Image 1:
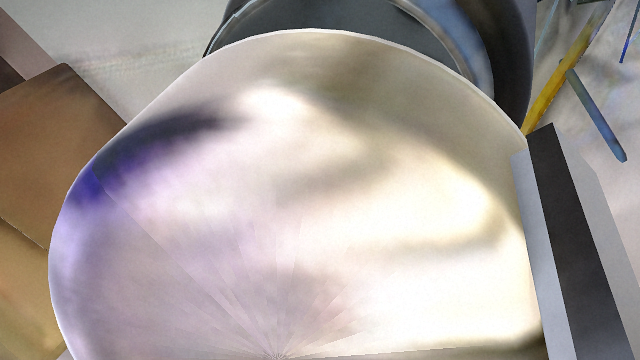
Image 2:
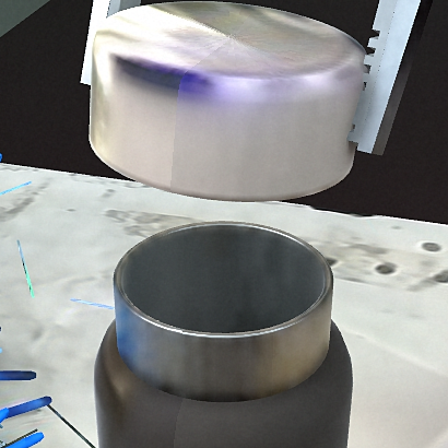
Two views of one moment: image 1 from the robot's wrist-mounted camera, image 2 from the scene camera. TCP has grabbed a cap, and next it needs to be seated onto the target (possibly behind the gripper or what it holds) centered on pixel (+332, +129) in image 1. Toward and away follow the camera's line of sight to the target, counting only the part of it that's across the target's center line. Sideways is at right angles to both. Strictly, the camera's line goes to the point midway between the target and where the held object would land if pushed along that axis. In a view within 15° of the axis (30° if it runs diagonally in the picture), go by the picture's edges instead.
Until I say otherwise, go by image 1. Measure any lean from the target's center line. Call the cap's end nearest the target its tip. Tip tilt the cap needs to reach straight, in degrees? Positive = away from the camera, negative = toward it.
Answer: +6°
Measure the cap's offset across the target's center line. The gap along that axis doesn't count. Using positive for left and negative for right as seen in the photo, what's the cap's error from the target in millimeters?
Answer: -9.7 mm
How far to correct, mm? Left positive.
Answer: 9.7 mm
